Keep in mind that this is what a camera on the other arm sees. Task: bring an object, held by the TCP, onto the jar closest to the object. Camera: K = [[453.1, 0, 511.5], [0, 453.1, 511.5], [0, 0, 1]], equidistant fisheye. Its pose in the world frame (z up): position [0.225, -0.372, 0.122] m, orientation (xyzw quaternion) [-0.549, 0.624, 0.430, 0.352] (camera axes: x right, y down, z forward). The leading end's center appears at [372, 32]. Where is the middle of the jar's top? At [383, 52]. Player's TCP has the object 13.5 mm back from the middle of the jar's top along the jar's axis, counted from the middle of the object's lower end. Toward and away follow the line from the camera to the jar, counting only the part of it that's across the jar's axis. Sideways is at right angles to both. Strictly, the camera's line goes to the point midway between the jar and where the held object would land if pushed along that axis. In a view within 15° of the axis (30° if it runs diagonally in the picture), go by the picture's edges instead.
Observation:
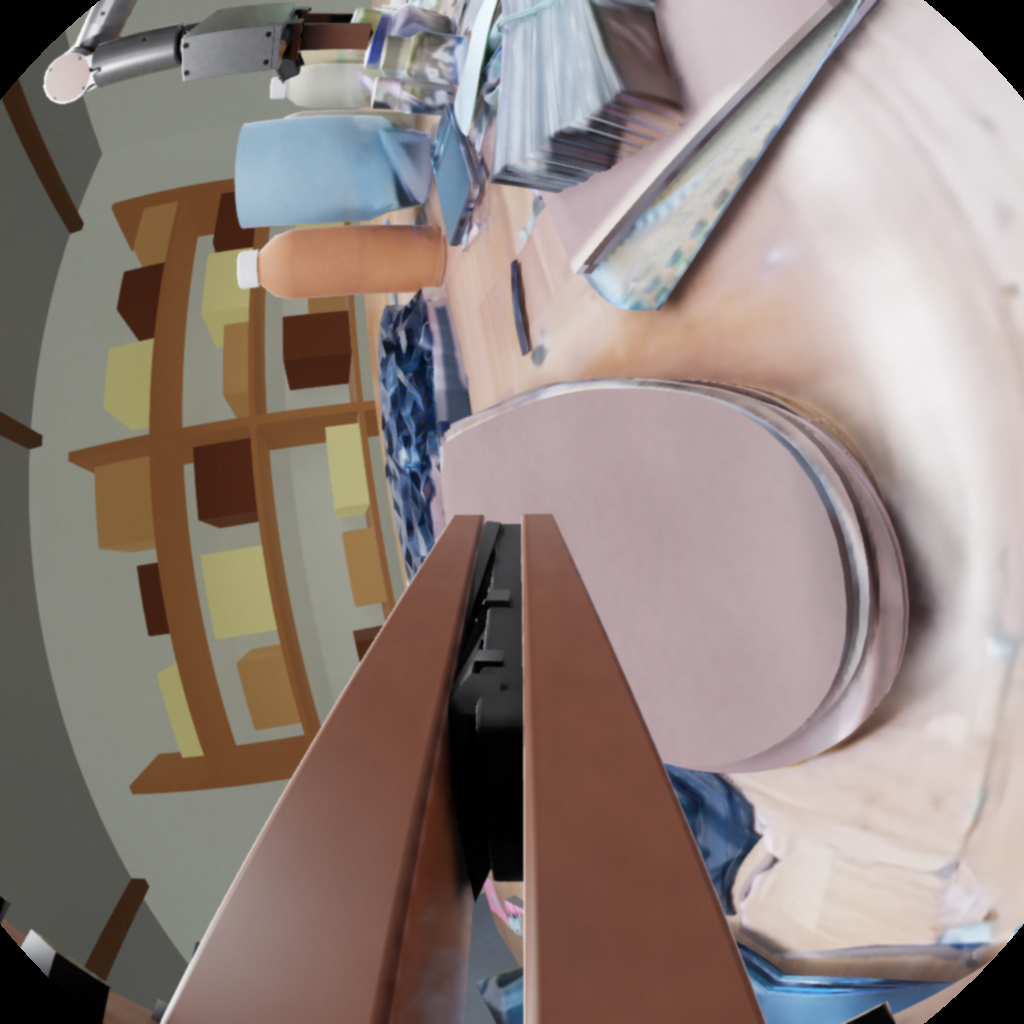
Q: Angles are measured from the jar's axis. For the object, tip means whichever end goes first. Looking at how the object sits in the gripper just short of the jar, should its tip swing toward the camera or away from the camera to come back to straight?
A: Its tip should swing 2.3° toward the camera.

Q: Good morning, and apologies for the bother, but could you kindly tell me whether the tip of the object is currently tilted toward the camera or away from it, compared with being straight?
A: Away

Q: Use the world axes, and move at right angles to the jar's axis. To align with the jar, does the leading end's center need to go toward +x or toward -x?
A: -x

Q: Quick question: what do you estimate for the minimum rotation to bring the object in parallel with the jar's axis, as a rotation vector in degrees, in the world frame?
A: [-9, -3, 0]

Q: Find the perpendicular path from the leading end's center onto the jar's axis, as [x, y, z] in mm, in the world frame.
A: [-18.4, 13.9, 0.0]

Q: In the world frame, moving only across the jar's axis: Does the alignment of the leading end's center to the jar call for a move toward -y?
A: No

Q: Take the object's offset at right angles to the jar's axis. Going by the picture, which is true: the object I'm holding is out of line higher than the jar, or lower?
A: higher

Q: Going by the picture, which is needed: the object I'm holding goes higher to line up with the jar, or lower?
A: lower

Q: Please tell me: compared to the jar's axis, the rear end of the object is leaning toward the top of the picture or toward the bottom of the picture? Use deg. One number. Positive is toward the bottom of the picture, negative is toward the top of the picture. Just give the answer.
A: -9.6

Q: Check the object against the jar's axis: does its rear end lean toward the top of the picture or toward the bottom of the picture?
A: Up

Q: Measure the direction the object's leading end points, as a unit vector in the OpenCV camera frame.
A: [0.84, -0.09, 0.53]

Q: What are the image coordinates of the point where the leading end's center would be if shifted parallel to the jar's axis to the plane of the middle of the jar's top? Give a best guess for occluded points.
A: [386, 33]
